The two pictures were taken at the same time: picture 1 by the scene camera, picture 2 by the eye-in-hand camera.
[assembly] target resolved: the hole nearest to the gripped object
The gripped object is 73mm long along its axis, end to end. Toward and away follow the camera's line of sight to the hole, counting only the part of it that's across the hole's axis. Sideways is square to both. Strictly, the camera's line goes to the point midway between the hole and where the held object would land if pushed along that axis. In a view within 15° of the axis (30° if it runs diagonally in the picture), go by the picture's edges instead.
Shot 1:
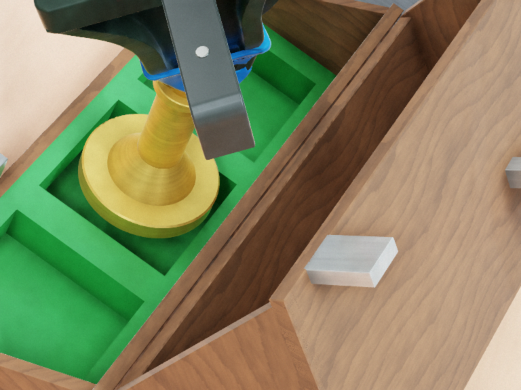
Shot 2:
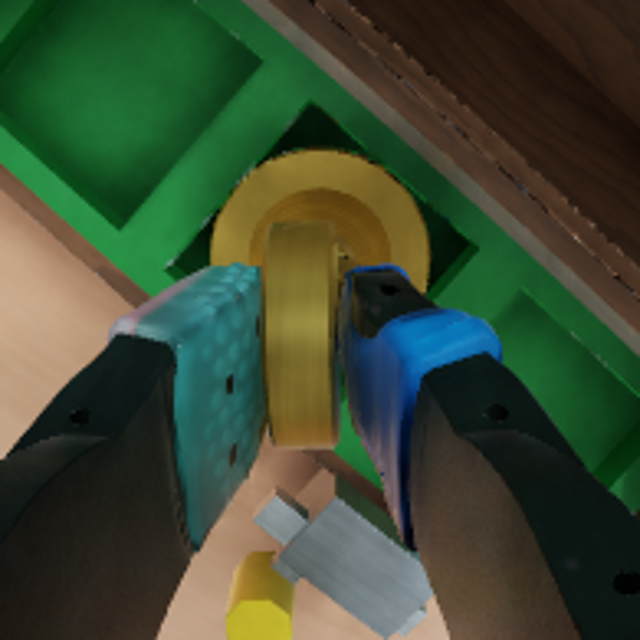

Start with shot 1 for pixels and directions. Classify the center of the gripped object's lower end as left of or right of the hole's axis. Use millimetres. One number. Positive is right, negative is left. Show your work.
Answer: Leading end at [146, 181], hole at [140, 184]
Gap along the axis ≈ 2.0 mm
Pushed straight in, it lands at [144, 185]
Its miss has a component of 3.4 px right
Scale that way ≈ 3.51 px/mm
Offset = 3.4 / 3.51 = 1.0 mm
Answer: 1.0
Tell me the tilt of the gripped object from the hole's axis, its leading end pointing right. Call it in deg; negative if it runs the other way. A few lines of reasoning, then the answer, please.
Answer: Leading end at [146, 181]
30 mm back along its center line: [173, 116]
If it were straight, that would be at [181, 118]
The difference has a component of 8.4 px left
At about 3.7 px/mm, that's 8.4 / 3.7 = 2.3 mm
Its tail end leans asin(2.3 / 30) = 4° that way, so its leading end points right
Answer: 4
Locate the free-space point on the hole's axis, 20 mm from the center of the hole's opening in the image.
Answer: [163, 144]
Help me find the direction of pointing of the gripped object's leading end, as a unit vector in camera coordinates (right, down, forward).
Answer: [-0.29, 0.58, 0.76]
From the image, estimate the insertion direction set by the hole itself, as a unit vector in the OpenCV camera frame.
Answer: [-0.37, 0.56, 0.75]
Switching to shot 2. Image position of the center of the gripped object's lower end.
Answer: [320, 253]
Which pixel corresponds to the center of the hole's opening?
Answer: [321, 258]
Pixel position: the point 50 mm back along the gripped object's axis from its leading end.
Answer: [308, 317]
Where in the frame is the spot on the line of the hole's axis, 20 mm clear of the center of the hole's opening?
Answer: [320, 270]
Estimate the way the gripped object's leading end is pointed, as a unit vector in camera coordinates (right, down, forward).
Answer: [0.03, -0.19, 0.98]
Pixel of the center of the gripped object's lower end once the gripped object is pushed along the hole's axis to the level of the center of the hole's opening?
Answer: [321, 252]
